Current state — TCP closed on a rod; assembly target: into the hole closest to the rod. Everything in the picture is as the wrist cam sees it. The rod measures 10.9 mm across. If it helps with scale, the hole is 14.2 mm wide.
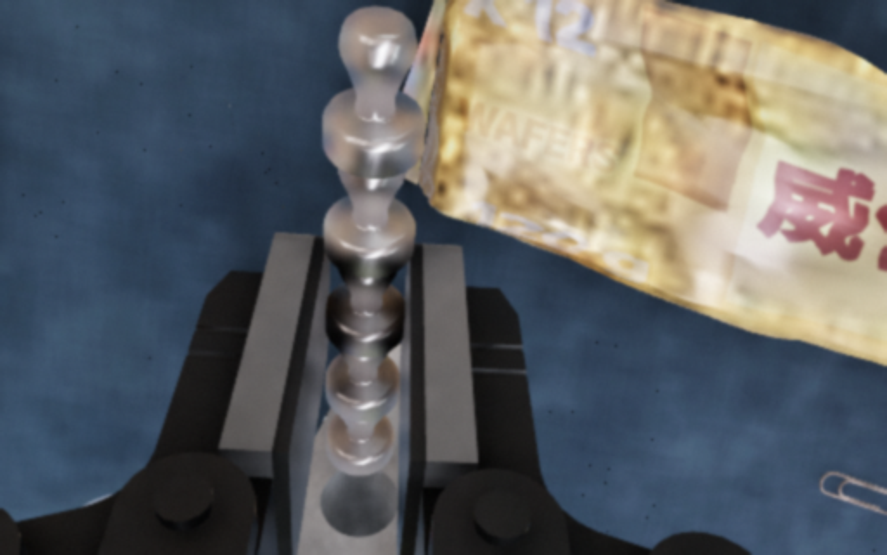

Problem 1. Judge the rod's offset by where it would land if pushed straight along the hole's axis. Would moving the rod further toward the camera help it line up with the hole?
No

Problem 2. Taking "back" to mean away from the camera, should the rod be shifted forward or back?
back

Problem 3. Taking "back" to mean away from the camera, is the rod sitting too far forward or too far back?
too far forward
